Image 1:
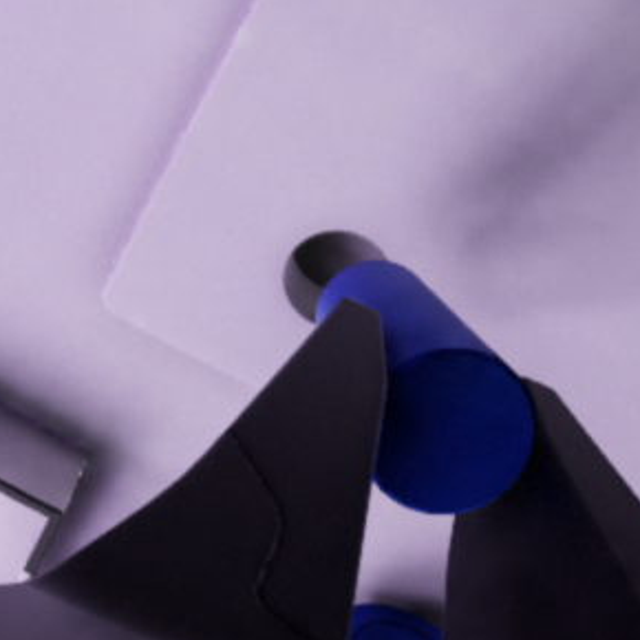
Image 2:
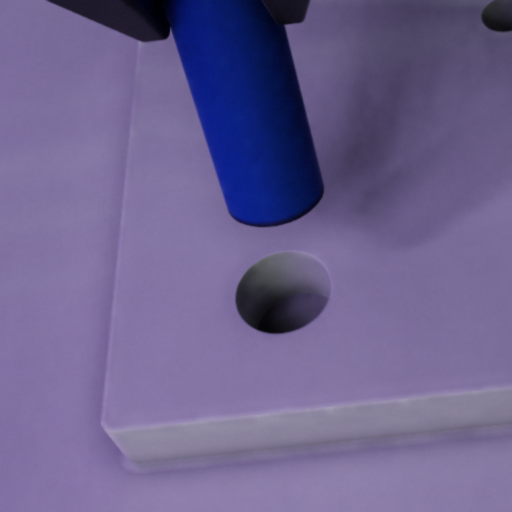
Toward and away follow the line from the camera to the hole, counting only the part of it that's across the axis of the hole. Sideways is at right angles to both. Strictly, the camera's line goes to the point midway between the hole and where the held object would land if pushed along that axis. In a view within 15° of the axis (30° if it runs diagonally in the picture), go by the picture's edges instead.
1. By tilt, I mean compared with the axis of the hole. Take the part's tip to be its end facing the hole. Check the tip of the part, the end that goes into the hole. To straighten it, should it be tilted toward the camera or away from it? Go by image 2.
Away from it
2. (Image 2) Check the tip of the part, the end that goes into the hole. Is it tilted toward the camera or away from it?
Toward the camera
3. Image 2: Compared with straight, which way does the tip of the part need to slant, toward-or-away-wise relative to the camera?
Away from the camera
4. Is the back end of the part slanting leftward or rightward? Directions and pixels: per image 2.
It slants rightward.
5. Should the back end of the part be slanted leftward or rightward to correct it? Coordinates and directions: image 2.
It should be slanted leftward.
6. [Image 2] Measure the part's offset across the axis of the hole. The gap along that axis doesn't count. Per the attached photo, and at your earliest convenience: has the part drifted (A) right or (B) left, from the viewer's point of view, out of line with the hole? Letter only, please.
A
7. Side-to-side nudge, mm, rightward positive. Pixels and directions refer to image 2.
-4.9 mm
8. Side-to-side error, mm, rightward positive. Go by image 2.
4.9 mm
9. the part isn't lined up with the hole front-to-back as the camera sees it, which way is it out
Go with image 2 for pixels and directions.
back, away from the camera
